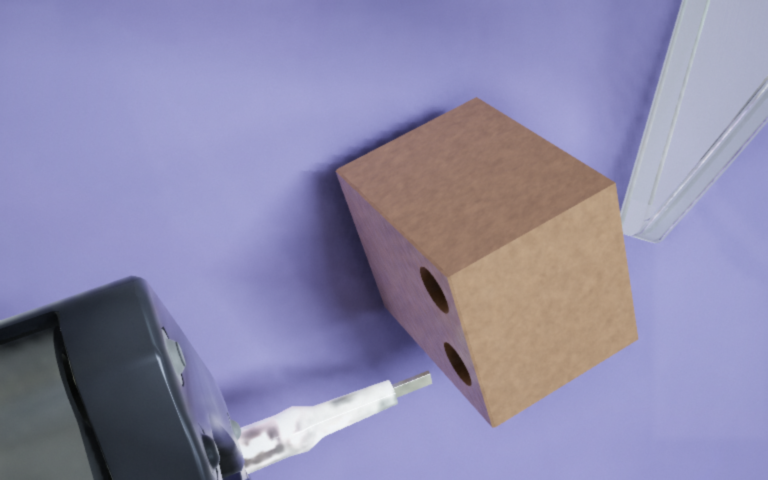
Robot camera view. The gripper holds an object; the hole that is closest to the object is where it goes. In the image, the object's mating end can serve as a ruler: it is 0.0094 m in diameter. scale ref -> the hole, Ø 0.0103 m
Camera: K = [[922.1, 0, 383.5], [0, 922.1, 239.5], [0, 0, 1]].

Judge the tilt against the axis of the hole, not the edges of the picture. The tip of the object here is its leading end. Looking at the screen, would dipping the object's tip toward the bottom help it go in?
No
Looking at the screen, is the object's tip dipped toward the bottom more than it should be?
Yes
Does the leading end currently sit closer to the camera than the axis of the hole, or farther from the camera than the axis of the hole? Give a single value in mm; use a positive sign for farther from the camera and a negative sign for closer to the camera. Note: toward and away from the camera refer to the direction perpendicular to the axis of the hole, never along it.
+2.7
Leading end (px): (430, 376)
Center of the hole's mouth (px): (457, 364)
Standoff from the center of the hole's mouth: 5.7 mm
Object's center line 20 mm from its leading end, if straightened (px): (346, 426)
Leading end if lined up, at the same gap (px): (434, 378)
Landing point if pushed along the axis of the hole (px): (453, 363)
